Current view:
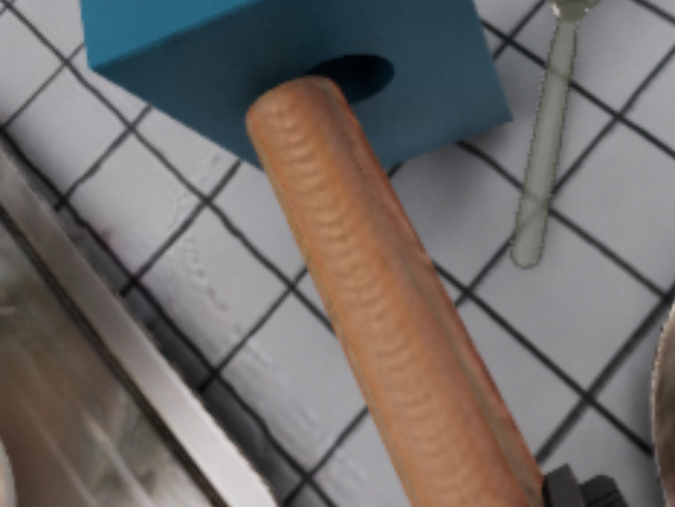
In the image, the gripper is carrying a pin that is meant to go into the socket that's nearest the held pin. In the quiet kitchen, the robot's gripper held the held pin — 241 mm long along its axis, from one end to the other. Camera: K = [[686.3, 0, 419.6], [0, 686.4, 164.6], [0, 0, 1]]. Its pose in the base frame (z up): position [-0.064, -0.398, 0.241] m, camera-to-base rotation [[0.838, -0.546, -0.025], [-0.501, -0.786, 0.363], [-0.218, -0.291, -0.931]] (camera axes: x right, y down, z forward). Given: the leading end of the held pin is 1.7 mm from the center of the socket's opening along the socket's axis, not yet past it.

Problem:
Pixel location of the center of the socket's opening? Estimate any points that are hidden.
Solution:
(344, 82)

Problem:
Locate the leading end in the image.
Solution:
(291, 103)

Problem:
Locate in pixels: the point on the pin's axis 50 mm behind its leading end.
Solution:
(374, 280)

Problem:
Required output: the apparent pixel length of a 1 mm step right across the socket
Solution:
3.9

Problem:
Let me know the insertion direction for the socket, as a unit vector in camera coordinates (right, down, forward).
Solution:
[-0.28, -0.90, 0.35]

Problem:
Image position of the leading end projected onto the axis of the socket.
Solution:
(345, 88)

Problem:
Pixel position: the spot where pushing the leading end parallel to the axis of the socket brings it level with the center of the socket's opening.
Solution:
(289, 97)

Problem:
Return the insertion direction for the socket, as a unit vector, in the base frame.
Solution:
[0.24, 0.97, 0.00]

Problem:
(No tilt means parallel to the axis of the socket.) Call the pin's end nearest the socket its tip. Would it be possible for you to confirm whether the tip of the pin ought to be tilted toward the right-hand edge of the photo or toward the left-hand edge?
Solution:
It ought to be tilted toward the right-hand edge.

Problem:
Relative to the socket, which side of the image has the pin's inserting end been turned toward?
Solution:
Left

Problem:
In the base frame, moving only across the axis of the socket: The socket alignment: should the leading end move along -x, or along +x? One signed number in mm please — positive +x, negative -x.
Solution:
13.6

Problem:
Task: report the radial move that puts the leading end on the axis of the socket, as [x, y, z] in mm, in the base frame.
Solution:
[13.6, -3.4, -2.7]

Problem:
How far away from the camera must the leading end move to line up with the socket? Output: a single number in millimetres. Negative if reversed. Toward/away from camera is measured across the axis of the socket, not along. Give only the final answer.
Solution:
-0.7

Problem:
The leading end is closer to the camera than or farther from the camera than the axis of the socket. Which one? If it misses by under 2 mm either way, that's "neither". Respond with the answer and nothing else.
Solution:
neither

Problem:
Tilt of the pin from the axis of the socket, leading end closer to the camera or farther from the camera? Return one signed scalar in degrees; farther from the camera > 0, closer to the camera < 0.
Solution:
0
